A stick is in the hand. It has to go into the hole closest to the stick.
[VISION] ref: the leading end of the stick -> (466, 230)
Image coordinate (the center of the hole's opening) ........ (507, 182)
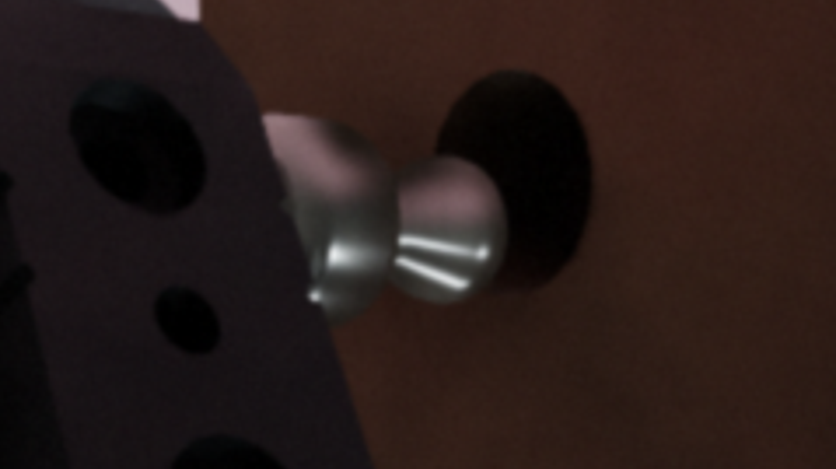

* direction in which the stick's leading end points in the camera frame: [0.86, 0.08, 0.50]
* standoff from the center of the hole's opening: 4.9 mm
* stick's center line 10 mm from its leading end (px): (337, 224)
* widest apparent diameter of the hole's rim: 227 px
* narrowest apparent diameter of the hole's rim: 161 px
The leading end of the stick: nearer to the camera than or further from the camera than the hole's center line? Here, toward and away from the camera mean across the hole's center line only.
nearer
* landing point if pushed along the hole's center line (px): (527, 232)
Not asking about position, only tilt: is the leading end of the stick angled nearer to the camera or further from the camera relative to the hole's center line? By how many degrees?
2° further
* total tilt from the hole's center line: 2°
